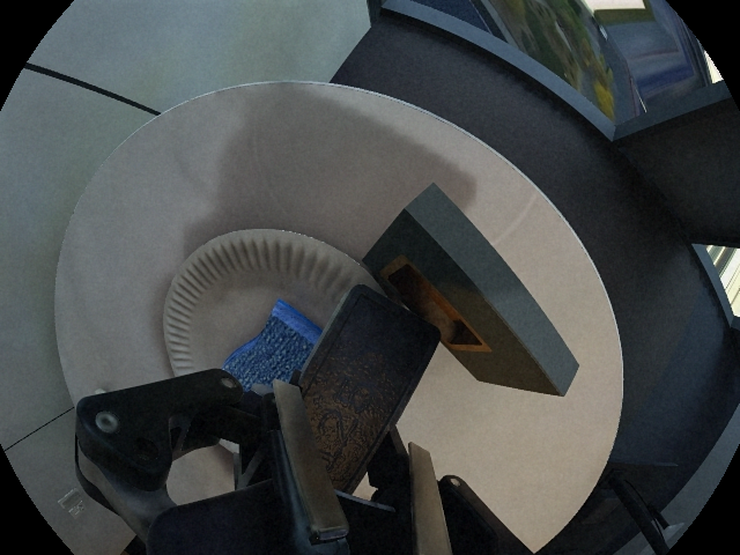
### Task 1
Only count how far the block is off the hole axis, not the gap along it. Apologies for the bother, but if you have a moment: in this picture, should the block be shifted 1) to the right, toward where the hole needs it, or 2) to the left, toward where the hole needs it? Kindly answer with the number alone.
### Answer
1
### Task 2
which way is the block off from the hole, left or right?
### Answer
left
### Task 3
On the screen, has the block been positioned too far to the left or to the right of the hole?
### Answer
It has been positioned too far to the left.
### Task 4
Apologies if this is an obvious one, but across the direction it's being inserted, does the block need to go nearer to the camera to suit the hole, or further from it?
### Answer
nearer
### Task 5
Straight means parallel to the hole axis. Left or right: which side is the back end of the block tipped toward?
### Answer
Right
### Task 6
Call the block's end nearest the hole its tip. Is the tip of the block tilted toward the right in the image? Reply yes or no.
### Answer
no
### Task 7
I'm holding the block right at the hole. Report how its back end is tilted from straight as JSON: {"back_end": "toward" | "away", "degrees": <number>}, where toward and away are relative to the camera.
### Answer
{"back_end": "away", "degrees": 6}
